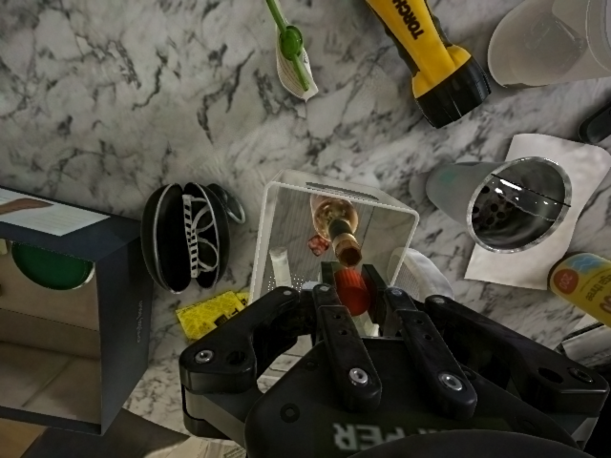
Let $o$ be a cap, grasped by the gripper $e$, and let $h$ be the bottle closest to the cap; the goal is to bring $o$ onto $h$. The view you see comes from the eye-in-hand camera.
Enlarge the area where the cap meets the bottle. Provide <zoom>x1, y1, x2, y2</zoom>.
<zoom>300, 230, 410, 340</zoom>
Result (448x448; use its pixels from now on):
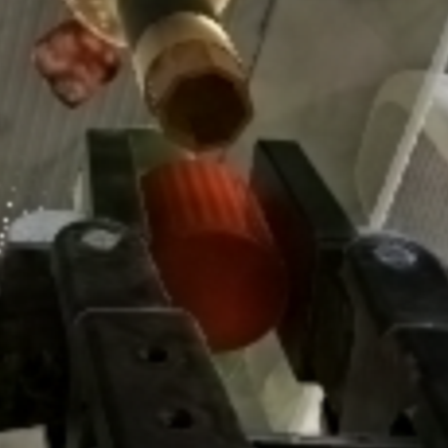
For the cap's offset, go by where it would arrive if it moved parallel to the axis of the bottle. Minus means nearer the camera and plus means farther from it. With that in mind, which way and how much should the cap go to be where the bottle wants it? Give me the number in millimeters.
-1.3 mm
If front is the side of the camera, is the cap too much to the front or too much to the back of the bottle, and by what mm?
Too much to the back, 1.3 mm.
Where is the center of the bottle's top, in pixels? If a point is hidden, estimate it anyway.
(204, 110)
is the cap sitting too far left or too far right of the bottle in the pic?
too far left
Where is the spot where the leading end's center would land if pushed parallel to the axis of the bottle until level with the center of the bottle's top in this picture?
(162, 130)
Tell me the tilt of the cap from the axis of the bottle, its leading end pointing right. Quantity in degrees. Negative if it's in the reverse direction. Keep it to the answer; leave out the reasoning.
1
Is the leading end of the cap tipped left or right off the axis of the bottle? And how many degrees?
1 degree right
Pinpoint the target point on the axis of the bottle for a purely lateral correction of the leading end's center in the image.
(238, 196)
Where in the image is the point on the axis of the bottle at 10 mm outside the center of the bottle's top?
(215, 136)
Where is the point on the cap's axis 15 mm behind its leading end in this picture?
(204, 277)
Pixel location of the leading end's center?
(188, 219)
